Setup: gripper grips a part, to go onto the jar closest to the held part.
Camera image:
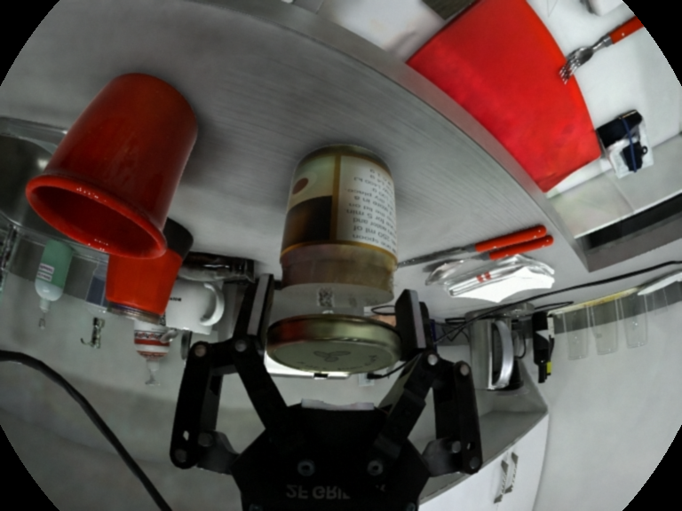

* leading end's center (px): [333, 341]
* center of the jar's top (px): [337, 297]
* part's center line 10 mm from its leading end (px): [333, 358]
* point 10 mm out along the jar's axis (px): [336, 314]
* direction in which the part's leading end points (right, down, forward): [0.02, -0.79, 0.62]
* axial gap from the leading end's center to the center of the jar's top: 26.3 mm
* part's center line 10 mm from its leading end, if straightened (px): [333, 359]
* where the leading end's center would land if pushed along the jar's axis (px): [336, 296]
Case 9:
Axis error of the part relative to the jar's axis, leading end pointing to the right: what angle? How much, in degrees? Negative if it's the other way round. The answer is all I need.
-1
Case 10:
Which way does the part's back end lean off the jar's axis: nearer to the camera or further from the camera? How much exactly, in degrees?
nearer, 17°
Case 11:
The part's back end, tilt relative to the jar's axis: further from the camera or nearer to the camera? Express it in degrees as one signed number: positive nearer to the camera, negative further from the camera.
17
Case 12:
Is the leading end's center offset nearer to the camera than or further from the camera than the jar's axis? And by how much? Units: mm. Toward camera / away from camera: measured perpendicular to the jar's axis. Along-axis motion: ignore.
Hard to tell from this view: probably between 11.0 mm nearer and 2.0 mm further. A closer look or another angle would help.
